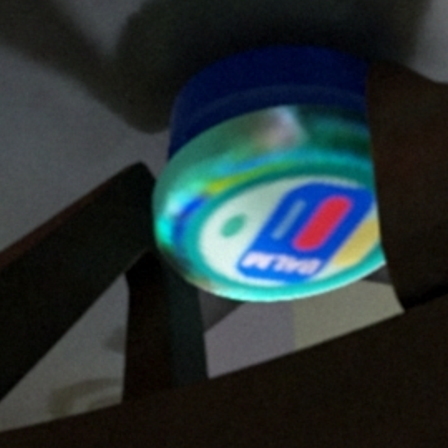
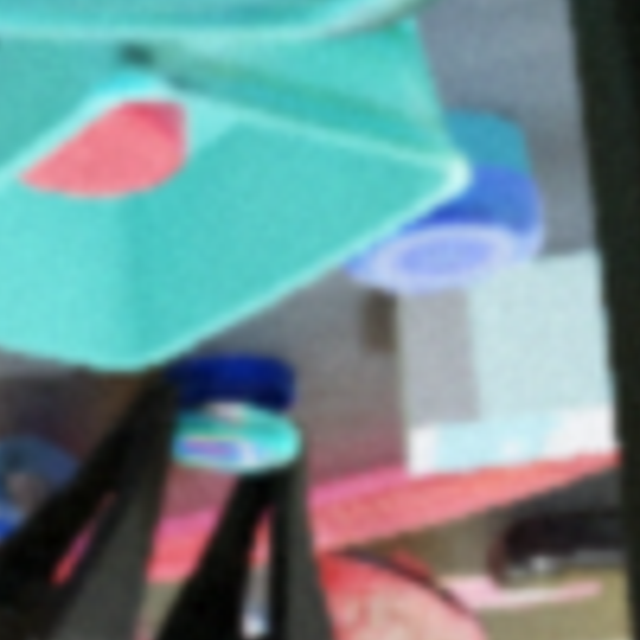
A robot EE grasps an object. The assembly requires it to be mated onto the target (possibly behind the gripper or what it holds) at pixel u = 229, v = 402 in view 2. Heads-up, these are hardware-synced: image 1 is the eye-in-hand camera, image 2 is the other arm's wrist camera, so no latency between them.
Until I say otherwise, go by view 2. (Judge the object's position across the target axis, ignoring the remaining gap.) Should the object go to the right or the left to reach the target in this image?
The right

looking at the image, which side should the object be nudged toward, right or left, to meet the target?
right

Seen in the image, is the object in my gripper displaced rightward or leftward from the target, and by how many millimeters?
Leftward, 1.0 mm

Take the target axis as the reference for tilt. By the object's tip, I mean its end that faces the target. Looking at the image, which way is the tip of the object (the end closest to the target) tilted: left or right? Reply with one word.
right

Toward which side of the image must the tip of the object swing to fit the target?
Left

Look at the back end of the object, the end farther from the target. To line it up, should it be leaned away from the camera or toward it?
Away

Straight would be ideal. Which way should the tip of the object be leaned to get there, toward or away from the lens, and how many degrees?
Toward the lens, 3°

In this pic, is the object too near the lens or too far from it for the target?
Too far
